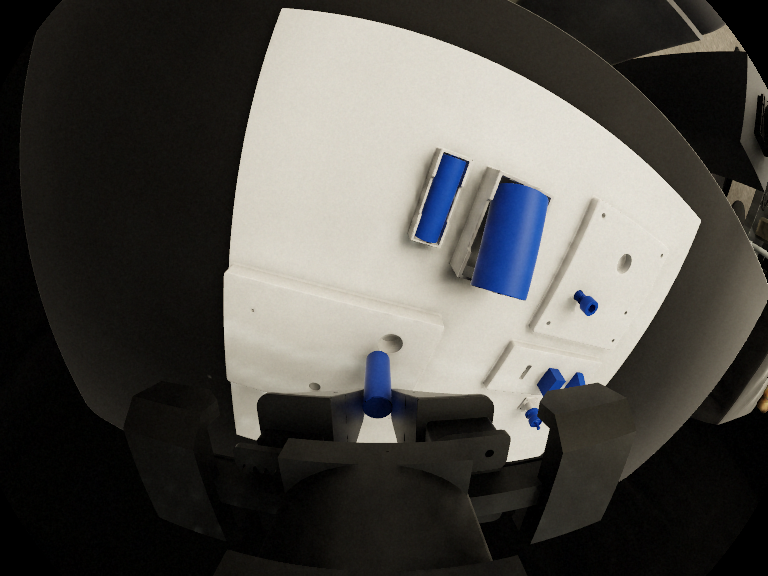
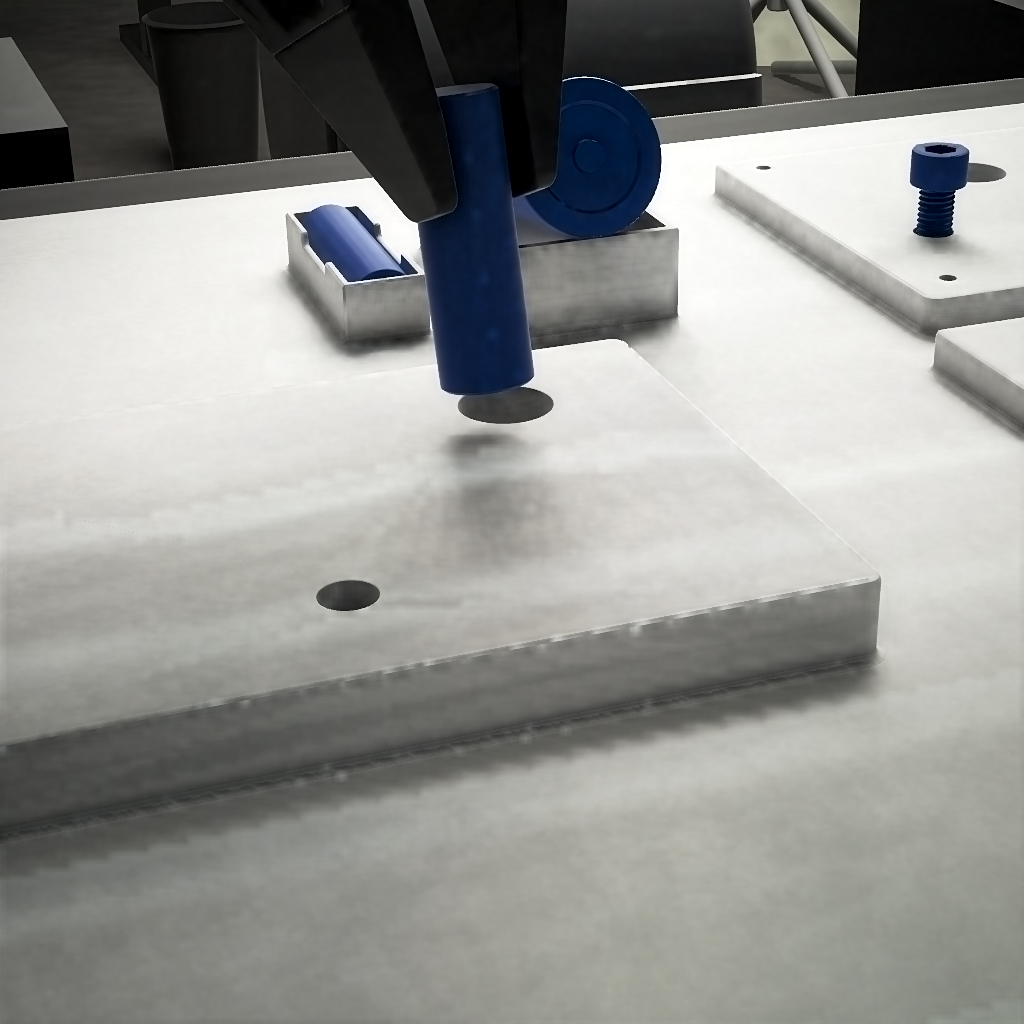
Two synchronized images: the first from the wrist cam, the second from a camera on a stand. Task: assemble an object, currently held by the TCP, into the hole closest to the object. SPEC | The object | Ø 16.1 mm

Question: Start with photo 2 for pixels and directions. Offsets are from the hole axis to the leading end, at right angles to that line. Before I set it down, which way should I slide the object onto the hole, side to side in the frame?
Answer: Right
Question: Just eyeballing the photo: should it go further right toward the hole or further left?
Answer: It should go further right.
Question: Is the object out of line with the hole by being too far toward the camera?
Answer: Yes
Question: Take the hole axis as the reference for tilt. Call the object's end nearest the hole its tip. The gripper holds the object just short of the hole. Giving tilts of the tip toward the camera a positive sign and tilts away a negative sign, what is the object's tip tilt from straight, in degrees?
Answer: +8.5°
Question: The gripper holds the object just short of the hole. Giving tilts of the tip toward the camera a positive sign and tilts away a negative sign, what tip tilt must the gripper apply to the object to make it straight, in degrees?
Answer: -8.5°
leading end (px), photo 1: [377, 360]
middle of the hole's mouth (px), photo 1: [390, 344]
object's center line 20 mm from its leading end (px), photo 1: [377, 377]
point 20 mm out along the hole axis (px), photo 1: [391, 364]
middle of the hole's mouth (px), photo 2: [505, 403]
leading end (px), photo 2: [487, 383]
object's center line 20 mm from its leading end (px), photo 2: [472, 267]
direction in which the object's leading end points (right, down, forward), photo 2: [0.13, 0.94, 0.30]
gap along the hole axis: 8.5 mm
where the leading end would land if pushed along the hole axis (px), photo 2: [489, 429]
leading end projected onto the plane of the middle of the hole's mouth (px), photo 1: [377, 352]
